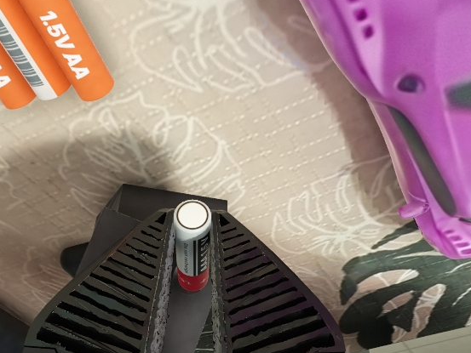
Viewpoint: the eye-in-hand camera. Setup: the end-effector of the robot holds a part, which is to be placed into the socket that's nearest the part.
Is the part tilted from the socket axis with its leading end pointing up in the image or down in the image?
down
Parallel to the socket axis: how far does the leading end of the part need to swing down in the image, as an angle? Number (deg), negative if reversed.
-25
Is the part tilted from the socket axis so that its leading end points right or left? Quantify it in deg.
1 degree left
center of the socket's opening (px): [189, 277]
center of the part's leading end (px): [193, 278]
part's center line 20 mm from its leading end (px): [192, 252]
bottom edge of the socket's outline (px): [189, 294]
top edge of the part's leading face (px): [193, 264]
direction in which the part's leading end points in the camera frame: [-0.03, 0.61, 0.79]
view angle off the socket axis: 3 degrees
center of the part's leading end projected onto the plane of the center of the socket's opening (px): [194, 276]
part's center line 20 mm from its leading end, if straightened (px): [191, 281]
